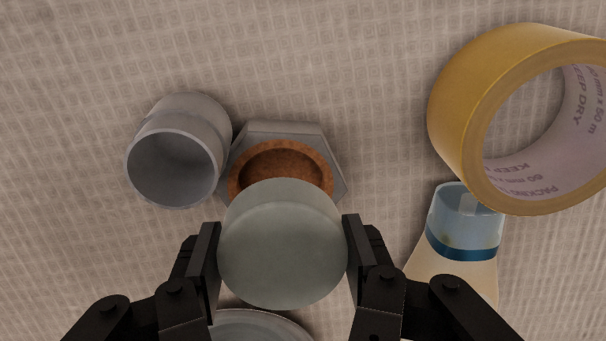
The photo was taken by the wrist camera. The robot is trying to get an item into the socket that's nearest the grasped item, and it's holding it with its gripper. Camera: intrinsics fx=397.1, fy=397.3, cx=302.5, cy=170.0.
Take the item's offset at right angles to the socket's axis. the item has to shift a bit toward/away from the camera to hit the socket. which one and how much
away, 16.5 mm
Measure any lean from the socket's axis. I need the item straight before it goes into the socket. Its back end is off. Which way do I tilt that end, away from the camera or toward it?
Away from the camera.
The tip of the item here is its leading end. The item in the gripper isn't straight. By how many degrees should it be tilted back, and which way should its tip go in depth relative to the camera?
3.8°, tip toward the camera
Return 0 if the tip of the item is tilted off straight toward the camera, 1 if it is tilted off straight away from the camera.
1
